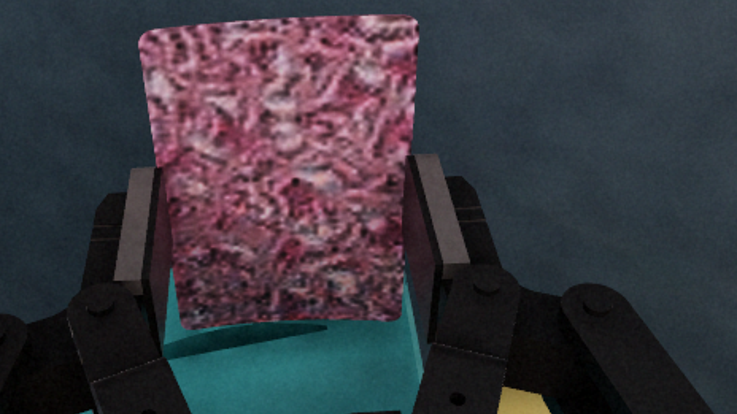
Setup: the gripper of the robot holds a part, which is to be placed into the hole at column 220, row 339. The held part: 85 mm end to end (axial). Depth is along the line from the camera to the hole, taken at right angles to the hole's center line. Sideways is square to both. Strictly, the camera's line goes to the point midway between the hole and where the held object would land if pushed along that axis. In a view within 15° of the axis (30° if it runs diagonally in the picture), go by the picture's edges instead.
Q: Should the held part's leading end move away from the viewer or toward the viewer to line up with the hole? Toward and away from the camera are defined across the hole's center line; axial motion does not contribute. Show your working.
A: Leading end at (291, 323), hole at (220, 339)
Gap along the axis ≈ 14.3 mm
Pushed straight in, it lands at (304, 356)
Its miss has a component of 50.4 px toward the viewer
Scale that way ≈ 2.92 px/mm
Offset = 50.4 / 2.92 = 17.3 mm
So: Away
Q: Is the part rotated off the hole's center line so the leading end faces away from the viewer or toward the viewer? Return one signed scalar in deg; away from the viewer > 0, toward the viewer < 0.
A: -1
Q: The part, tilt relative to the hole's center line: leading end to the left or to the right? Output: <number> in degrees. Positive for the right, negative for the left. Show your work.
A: Leading end at (291, 323)
50 mm back along its center line: (284, 164)
If it were straight, that would be at (236, 183)
The difference has a component of 52.8 px to the right
At about 4.6 px/mm, that's 52.8 / 4.6 = 11.5 mm
Its rear end leans asin(11.5 / 50) = 13° that way, so its leading end points to the left
So: -13
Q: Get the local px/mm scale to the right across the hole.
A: 3.7
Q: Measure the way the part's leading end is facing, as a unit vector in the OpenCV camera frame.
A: [0.03, 0.80, 0.61]
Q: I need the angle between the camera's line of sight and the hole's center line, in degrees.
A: 41
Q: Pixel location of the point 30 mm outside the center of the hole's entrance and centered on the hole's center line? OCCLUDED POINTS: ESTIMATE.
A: (186, 269)
